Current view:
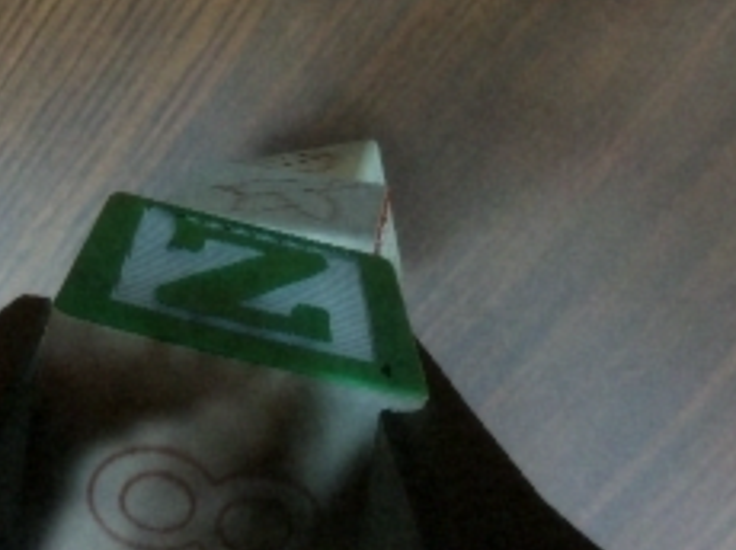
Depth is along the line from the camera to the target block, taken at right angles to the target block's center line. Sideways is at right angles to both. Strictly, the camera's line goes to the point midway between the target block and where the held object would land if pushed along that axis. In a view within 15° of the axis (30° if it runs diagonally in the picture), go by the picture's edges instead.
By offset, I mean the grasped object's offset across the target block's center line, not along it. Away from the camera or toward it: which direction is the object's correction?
Away from the camera.

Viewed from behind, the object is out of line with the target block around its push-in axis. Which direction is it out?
Clockwise

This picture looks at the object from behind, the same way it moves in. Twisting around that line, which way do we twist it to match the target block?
Counterclockwise.

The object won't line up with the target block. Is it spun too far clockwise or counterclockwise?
It's spun 9° too far clockwise.

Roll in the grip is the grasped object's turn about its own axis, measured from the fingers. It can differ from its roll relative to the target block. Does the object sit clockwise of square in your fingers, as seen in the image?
Yes

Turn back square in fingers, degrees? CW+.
-9°

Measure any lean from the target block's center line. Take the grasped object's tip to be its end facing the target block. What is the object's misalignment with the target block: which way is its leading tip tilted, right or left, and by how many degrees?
Left, 9 degrees

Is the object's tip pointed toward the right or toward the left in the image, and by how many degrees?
Toward the left, 9°
